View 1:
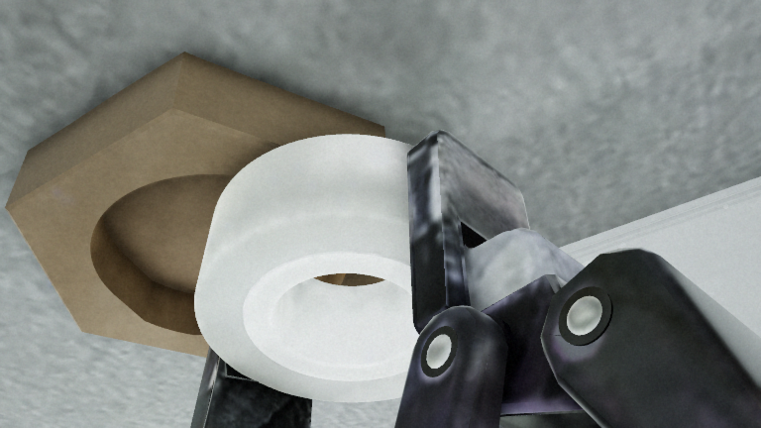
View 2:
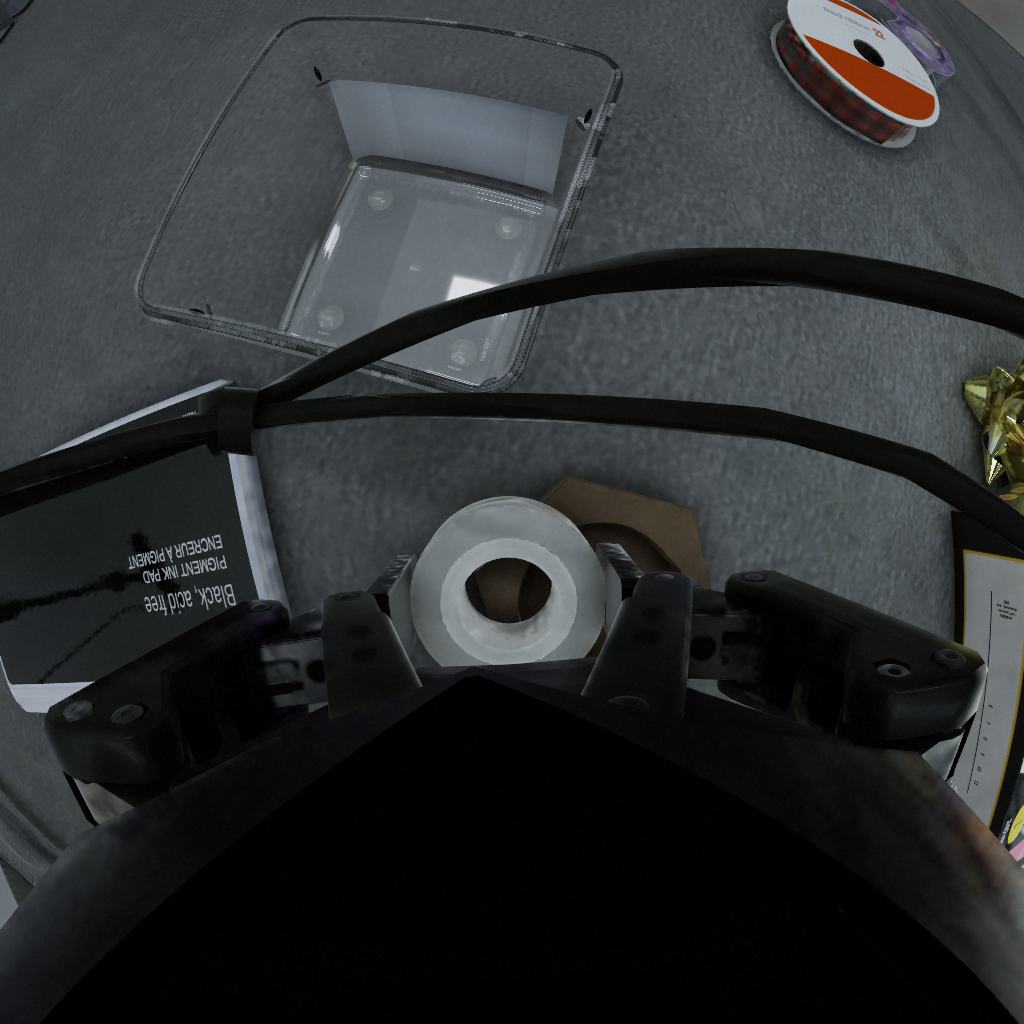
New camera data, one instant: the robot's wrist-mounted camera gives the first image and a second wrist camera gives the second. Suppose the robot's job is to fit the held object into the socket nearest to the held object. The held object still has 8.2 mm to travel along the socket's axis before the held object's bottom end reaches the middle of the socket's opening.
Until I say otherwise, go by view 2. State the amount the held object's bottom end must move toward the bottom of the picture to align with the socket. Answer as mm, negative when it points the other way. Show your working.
Leading end at (511, 582), socket at (604, 604)
Gap along the axis ≈ 8.2 mm
Pushed straight in, it lands at (511, 577)
Its miss has a component of 28.1 px toward the top of the picture
Scale that way ≈ 3.02 px/mm
Offset = 28.1 / 3.02 = 9.3 mm
Final answer: 9.3

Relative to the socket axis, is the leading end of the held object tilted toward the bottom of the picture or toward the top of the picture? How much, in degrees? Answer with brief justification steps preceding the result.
Leading end at (511, 582)
10 mm back along its center line: (512, 593)
If it were straight, that would be at (512, 590)
The difference has a component of 3.2 px toward the bottom of the picture
At about 3.42 px/mm, that's 3.2 / 3.42 = 0.9 mm
Its tail end leans asin(0.9 / 10) = 5° that way, so its leading end points toward the top of the picture
Final answer: 5° up
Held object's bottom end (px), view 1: (347, 245)
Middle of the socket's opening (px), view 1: (220, 266)
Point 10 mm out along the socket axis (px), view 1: (216, 304)
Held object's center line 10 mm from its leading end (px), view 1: (346, 284)
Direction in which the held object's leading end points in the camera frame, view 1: [0.00, -0.69, 0.72]
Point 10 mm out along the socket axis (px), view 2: (610, 612)
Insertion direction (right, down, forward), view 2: [-0.01, -0.07, 1.00]
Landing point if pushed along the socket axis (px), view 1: (346, 214)

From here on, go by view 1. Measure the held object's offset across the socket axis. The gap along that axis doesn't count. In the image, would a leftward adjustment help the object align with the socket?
Yes

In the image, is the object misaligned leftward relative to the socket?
No
